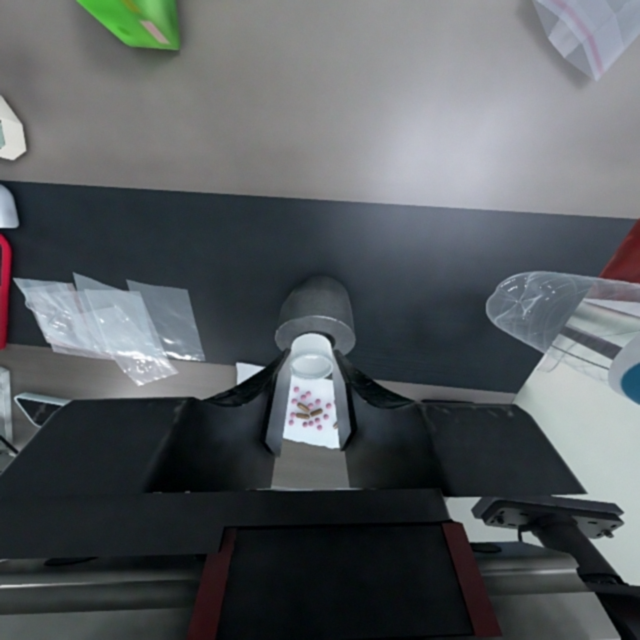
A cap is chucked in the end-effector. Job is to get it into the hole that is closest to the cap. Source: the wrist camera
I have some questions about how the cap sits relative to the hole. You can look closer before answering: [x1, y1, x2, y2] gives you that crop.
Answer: [270, 300, 370, 400]
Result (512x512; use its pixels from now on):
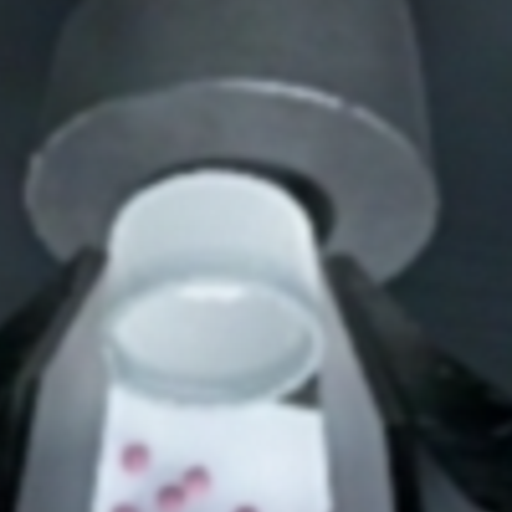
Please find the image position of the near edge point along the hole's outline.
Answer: [236, 156]
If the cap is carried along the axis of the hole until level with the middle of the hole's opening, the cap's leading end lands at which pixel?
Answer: [213, 219]
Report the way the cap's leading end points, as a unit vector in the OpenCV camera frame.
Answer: [-0.02, -0.65, 0.76]
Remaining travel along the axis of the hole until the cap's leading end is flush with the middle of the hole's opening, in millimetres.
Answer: 3.5 mm
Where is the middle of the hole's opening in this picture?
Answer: [232, 220]
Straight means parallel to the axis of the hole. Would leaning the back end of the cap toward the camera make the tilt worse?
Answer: Yes
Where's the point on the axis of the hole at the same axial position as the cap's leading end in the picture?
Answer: [231, 239]
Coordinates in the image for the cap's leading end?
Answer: [212, 237]
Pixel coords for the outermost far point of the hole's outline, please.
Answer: [228, 274]
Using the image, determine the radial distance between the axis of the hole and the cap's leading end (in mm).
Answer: 3.0 mm
